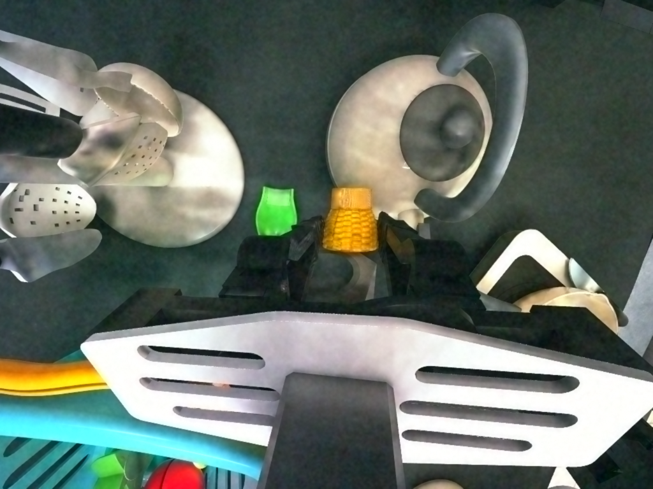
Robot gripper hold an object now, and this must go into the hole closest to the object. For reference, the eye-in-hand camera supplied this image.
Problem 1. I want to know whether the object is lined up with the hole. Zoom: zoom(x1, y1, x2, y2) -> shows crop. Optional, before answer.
zoom(240, 180, 400, 340)
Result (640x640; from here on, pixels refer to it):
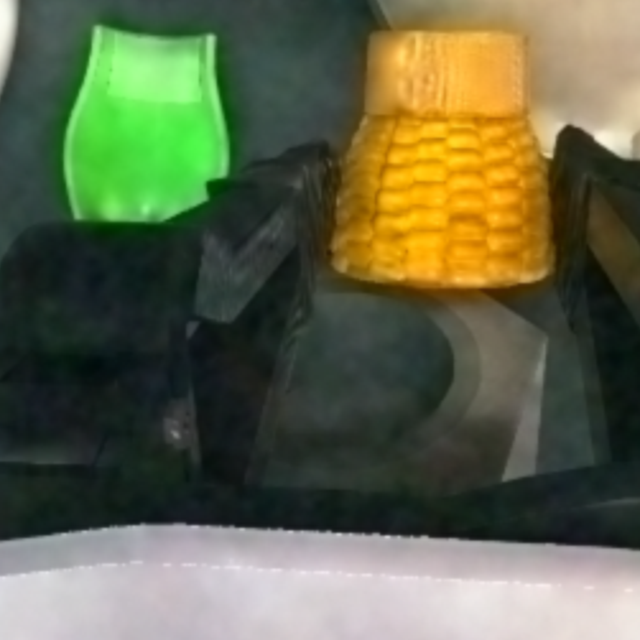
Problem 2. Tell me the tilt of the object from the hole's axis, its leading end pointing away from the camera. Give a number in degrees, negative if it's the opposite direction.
-26
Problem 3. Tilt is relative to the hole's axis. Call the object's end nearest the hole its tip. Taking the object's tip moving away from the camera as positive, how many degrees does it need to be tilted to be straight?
26°
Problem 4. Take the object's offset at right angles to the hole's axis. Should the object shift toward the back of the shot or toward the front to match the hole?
Toward the back
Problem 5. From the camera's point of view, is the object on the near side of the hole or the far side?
The near side.
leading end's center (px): (441, 267)
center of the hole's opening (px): (342, 363)
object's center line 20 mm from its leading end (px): (444, 151)
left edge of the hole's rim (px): (231, 366)
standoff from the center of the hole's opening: 23.5 mm
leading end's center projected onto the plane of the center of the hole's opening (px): (440, 366)
